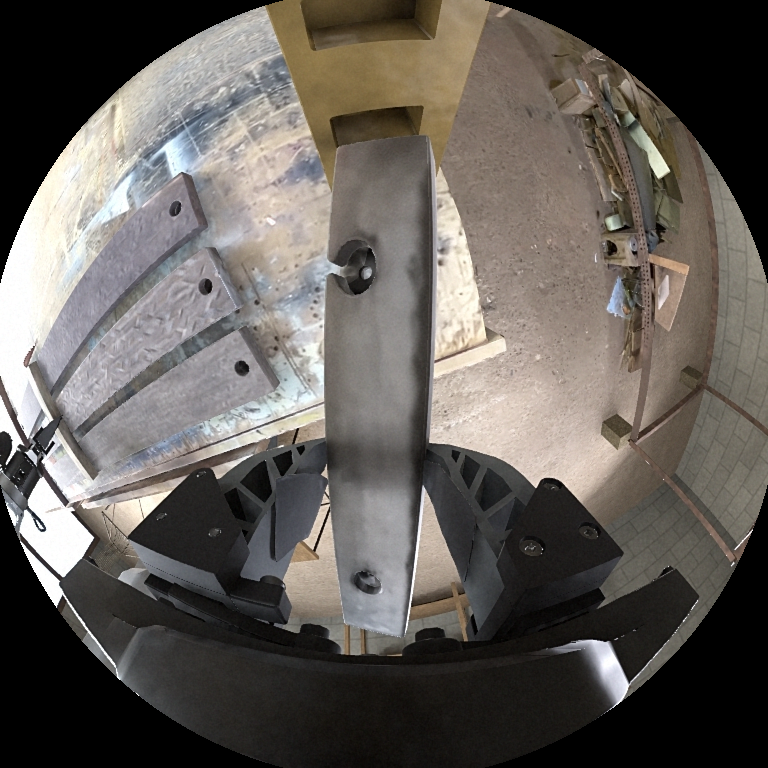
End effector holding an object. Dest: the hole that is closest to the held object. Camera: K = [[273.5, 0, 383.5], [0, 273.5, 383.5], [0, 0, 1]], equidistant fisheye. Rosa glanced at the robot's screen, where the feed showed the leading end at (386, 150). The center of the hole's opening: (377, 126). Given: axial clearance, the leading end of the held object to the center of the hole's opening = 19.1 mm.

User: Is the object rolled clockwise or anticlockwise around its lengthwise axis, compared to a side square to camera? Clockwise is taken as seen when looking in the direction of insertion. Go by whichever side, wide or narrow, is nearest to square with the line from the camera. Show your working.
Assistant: Across its leading end, its midline runs from (345, 157) to (429, 145)
Square to the camera, that would run from (342, 150) to (429, 153)
So it's rolled about 17° anticlockwise
So: Anticlockwise
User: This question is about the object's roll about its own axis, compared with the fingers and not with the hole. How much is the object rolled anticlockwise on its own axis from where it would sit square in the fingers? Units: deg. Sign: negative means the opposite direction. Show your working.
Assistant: Across its leading end, its midline runs from (345, 157) to (429, 145)
Square in the fingers, that would run from (342, 151) to (429, 152)
So it's rolled about 16° anticlockwise
So: 16
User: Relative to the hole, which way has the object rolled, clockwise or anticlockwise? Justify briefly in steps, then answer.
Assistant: Across its leading end, its midline runs from (345, 157) to (429, 145)
Matched to the hole, that would run from (342, 150) to (429, 153)
So it's rolled about 17° anticlockwise
So: Anticlockwise
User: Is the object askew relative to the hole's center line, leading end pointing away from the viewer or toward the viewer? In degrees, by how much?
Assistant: Toward, 1 degree
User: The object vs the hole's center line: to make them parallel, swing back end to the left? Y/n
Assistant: No
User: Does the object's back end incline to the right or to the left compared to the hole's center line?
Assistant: Left
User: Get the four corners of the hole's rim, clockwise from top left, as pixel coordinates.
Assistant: (328, 117), (424, 105), (418, 136), (336, 149)
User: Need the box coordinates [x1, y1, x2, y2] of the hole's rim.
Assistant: [328, 105, 424, 149]
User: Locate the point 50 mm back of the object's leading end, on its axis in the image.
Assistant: (383, 245)
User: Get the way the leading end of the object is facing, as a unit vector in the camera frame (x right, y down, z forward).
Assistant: [0.02, -0.98, -0.18]
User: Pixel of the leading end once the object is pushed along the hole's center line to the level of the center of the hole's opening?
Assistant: (377, 125)
